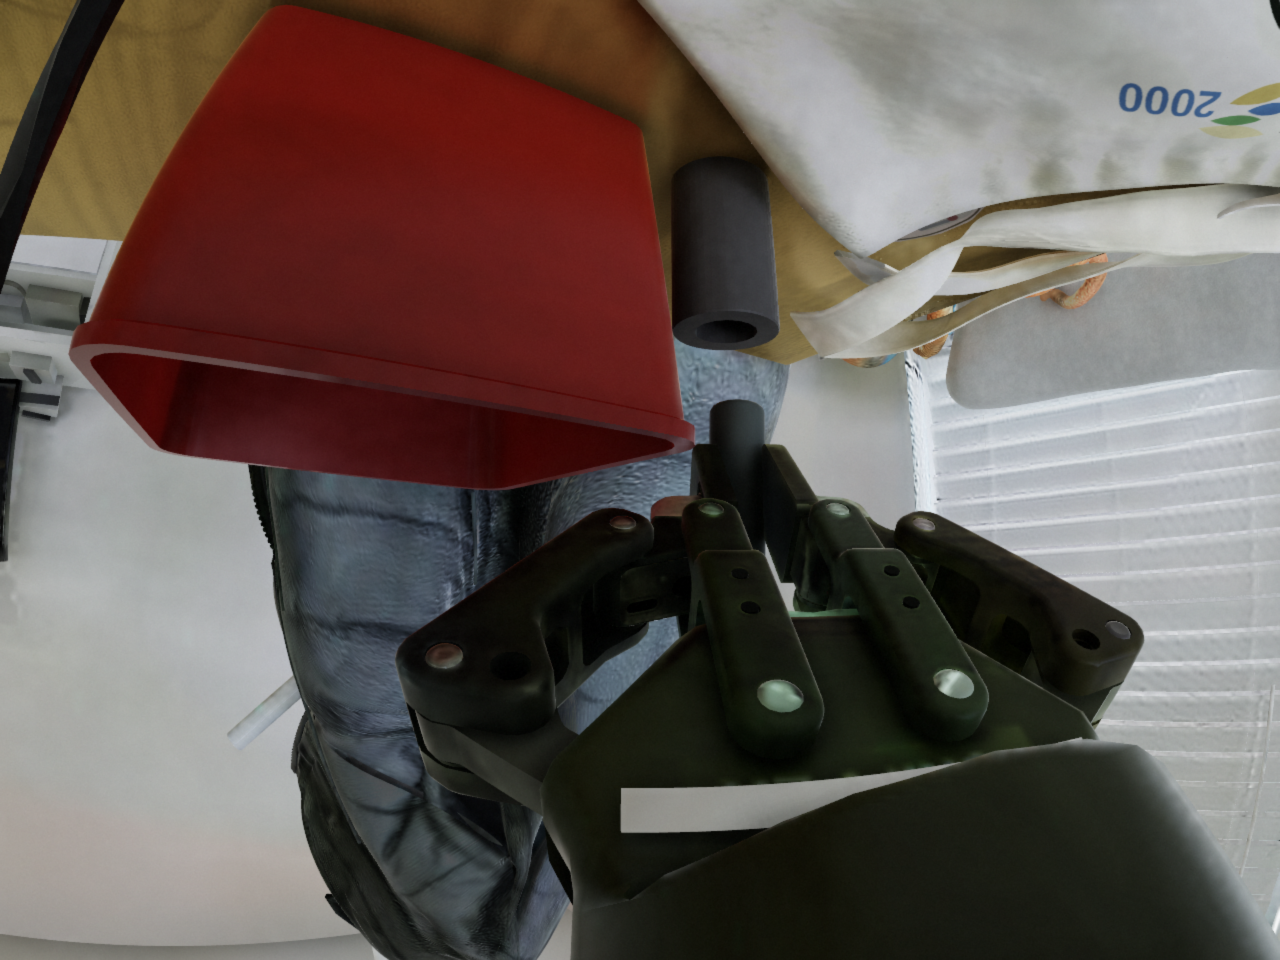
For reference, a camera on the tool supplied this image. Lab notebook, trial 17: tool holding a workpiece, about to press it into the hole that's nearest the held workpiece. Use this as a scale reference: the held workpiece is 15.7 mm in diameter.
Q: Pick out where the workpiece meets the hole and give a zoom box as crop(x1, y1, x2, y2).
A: crop(570, 280, 830, 540)
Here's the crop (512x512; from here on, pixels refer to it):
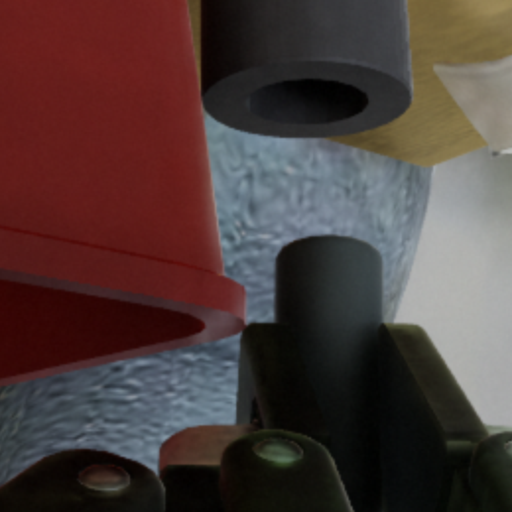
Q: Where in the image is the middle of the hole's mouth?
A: (307, 102)
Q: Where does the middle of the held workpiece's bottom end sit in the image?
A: (329, 250)
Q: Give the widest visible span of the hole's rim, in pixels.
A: 124
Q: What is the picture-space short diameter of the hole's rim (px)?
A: 46
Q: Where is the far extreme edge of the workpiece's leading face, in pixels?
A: (328, 269)
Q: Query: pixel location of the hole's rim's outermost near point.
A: (305, 78)
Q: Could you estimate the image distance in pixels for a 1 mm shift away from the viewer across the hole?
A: 2.4
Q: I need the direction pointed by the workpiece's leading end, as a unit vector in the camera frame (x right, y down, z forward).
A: [0.04, -0.97, 0.24]
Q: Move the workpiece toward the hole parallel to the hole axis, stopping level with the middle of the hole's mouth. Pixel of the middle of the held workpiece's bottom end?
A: (324, 102)
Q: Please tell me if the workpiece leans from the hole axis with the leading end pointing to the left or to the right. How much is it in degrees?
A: 1° right
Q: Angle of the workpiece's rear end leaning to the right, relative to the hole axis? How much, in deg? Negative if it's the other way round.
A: -1
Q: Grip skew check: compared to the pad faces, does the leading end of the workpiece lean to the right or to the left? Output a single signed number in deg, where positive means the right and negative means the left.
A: 2
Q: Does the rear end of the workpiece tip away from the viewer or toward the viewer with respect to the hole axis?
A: toward
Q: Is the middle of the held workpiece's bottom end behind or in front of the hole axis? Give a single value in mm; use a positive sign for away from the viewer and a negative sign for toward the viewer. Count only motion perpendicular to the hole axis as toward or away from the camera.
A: 0.0
